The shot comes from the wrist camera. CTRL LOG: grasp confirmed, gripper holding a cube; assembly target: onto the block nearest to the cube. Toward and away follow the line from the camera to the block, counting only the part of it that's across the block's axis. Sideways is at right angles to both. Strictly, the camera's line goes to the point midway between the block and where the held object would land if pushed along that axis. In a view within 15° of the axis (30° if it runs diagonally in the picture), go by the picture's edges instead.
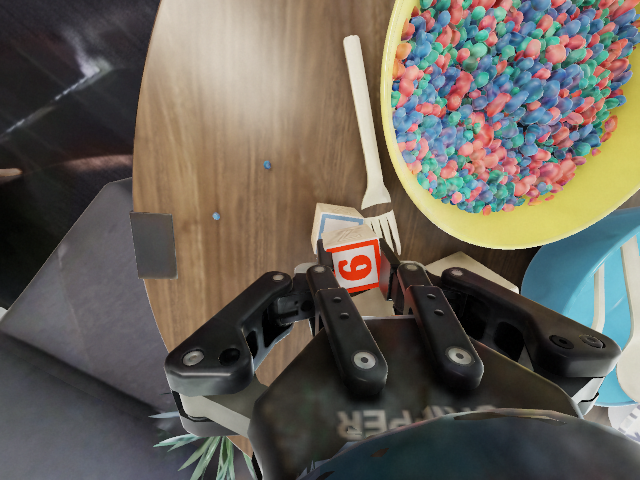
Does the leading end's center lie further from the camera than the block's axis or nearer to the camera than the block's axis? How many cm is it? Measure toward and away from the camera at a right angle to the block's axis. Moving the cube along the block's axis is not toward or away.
further, 0.75 cm
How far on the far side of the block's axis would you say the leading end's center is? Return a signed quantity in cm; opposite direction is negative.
0.75
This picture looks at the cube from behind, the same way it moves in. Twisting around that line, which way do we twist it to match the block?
Clockwise.
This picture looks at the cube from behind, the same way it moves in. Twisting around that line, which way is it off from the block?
Counterclockwise.
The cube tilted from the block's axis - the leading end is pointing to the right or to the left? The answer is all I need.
right
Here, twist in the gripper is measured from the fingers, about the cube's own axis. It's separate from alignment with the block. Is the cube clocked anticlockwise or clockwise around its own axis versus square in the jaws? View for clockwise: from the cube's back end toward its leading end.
anticlockwise
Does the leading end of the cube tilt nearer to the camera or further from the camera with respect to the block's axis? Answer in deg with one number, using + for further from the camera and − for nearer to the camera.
4
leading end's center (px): [347, 249]
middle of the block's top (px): [339, 236]
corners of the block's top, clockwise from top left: [322, 213], [364, 219], [355, 258], [315, 254]
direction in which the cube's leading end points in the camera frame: [-0.06, -0.30, 0.95]
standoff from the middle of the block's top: 0.77 cm
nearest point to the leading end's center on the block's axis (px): [341, 240]
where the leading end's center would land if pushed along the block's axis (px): [344, 245]
